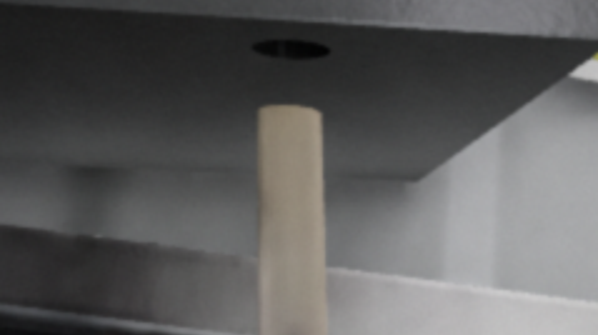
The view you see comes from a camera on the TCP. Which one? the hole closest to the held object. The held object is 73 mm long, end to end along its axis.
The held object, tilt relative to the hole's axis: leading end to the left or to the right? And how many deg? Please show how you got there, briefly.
Leading end at [289, 113]
20 mm back along its center line: [291, 266]
If it were straight, that would be at [287, 269]
The difference has a component of 3.9 px to the right
At about 8.26 px/mm, that's 3.9 / 8.26 = 0.5 mm
Its back end leans asin(0.5 / 20) = 1° that way, so its leading end points to the left
Answer: 1° left
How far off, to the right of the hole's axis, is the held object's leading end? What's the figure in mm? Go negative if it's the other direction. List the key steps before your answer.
Leading end at [289, 113], hole at [291, 49]
Gap along the axis ≈ 9.0 mm
Pushed straight in, it lands at [289, 46]
Its miss has a component of 1.5 px to the left
Scale that way ≈ 7.66 px/mm
Offset = 1.5 / 7.66 = 0.2 mm
Answer: -0.2
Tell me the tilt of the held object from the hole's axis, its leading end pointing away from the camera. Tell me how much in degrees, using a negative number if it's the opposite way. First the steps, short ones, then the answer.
If it were straight, the held object would be seen about 74° from end-on
It's seen about 67° from end-on
Its back end leans 74 - 67 = 7° nearer to the camera, so its leading end points further from the camera
Answer: +7
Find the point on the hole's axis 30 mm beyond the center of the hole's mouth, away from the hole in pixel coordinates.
[288, 279]
